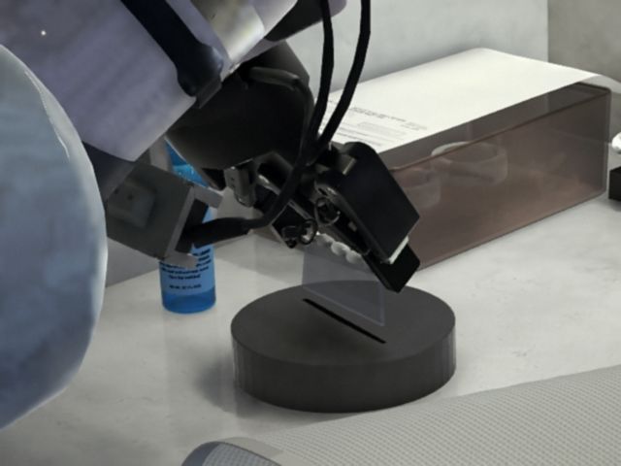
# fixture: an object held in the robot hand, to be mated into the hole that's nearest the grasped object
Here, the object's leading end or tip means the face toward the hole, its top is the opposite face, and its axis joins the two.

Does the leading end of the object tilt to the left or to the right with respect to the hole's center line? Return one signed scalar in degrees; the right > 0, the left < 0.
-1
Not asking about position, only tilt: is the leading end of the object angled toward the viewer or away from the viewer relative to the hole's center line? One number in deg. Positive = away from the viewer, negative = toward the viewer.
-2
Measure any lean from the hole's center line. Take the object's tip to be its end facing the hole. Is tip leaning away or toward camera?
toward
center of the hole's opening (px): (342, 320)
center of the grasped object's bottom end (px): (342, 306)
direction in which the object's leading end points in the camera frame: [0.03, 0.95, 0.31]
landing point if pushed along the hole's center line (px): (342, 320)
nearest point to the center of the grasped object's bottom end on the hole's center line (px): (342, 306)
